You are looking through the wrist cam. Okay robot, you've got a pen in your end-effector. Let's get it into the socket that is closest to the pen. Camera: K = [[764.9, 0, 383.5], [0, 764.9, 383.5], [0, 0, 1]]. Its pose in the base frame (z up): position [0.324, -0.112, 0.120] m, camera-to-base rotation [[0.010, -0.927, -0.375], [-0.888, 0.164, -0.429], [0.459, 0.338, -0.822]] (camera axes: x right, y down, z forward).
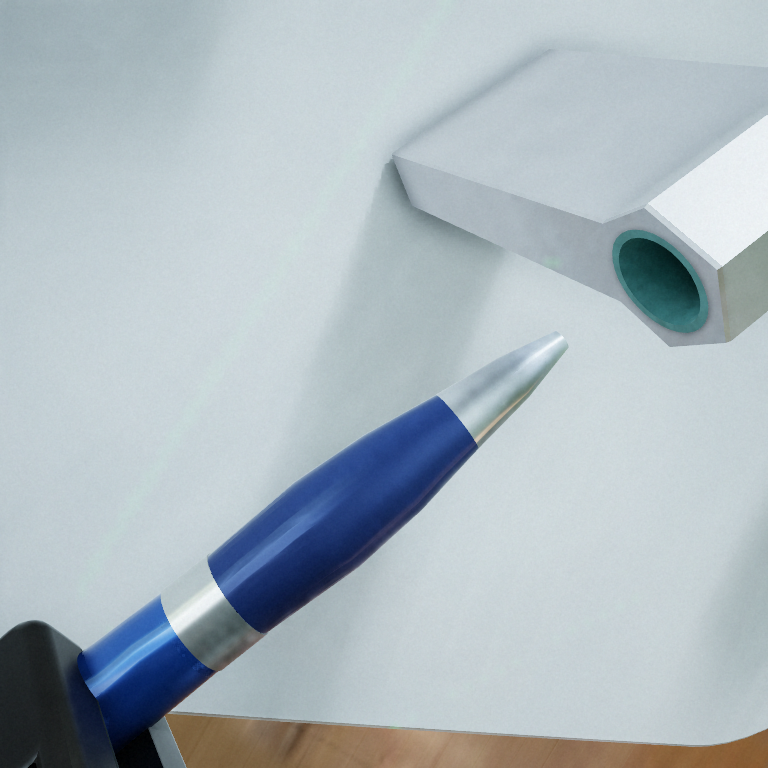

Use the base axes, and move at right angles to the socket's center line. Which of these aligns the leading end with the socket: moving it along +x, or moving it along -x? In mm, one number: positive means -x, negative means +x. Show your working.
Move toward the bottom of the picture ≈ 1.5 mm, along [-0.69, -0.37, 0.63]
Move to the far side ≈ -0.1 mm, along [-0.56, -0.30, -0.78]
x: 1.5 × -0.69 + -0.1 × -0.56 = -1.0 mm
=> 1.0
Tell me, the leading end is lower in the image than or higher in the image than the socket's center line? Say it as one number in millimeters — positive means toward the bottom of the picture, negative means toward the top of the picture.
-1.5
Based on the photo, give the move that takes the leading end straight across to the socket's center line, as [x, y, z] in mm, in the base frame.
[-1.0, -0.5, 1.0]
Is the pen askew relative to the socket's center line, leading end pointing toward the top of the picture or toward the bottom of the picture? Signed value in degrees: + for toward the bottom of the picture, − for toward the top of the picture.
-1
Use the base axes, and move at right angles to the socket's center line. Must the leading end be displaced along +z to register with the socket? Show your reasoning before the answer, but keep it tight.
Move toward the bottom of the picture ≈ 1.5 mm, along [-0.69, -0.37, 0.63]
Move to the far side ≈ -0.1 mm, along [-0.56, -0.30, -0.78]
z: 1.5 × 0.63 + -0.1 × -0.78 = 1.0 mm
=> Yes
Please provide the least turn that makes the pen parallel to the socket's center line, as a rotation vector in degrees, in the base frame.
[5, 3, -6]
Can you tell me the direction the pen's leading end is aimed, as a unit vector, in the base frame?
[0.55, -0.83, 0.10]
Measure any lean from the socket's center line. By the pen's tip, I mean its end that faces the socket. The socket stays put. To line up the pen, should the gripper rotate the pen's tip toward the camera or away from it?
Rotate the tip 8° away from the camera.
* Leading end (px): x=561, y=339
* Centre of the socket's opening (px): x=657, y=282
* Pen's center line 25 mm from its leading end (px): x=385, y=478
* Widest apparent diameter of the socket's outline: 104 px
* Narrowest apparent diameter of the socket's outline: 58 px
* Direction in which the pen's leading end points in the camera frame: [0.79, -0.61, 0.07]
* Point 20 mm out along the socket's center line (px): x=527, y=383
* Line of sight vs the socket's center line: 58°
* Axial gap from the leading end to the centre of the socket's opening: 13.7 mm
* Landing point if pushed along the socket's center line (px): x=649, y=272
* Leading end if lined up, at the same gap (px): x=570, y=350
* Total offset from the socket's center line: 1.5 mm
